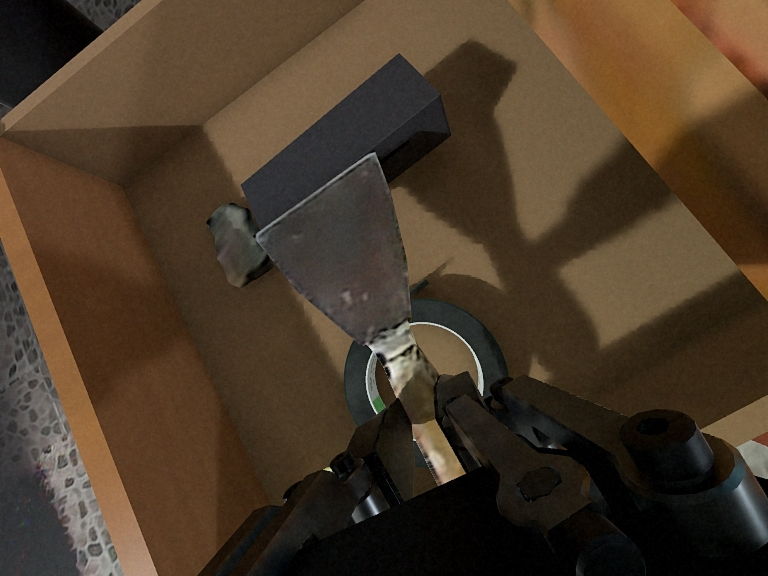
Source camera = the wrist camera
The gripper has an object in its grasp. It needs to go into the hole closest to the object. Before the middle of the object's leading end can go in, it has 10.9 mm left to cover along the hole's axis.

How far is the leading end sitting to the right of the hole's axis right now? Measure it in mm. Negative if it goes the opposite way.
-21.0

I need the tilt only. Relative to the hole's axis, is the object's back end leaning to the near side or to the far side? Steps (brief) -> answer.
If it were straight, the object would be seen about 46° from end-on
It's seen about 61° from end-on
Its back end leans 61 - 46 = 15° to the far side, so its leading end points to the near side
Answer: far side

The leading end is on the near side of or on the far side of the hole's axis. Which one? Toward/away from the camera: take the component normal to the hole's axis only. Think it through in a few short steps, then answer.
Leading end at (310, 194), hole at (351, 184)
Gap along the axis ≈ 10.9 mm
Pushed straight in, it lands at (302, 180)
Its miss has a component of 29.6 px to the near side
Scale that way ≈ 1.4 px/mm
Offset = 29.6 / 1.4 = 21.1 mm
Answer: near side
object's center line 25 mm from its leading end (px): (335, 236)
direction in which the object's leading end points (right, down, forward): [-0.50, -0.85, 0.16]
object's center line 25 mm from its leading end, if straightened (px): (331, 229)
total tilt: 15°
